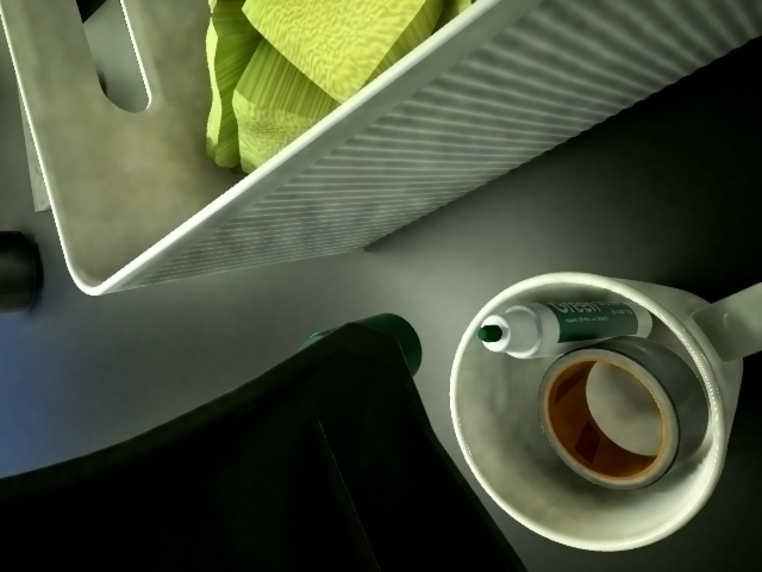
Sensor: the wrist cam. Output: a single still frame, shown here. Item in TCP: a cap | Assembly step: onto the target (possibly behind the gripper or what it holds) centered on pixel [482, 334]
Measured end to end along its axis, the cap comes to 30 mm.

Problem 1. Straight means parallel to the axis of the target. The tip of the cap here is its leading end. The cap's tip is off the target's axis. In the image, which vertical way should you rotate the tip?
Down
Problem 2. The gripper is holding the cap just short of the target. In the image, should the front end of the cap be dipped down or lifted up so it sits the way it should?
down
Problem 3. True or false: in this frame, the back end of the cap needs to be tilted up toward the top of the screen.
True
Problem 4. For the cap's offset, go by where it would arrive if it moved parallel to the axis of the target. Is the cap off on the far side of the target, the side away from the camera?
No
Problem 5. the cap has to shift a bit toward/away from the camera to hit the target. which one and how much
away, 0.7 mm
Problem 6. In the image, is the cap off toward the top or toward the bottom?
Top
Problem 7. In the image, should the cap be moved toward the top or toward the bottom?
Bottom
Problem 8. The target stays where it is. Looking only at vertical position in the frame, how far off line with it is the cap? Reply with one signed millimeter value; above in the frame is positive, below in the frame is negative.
+2.3 mm
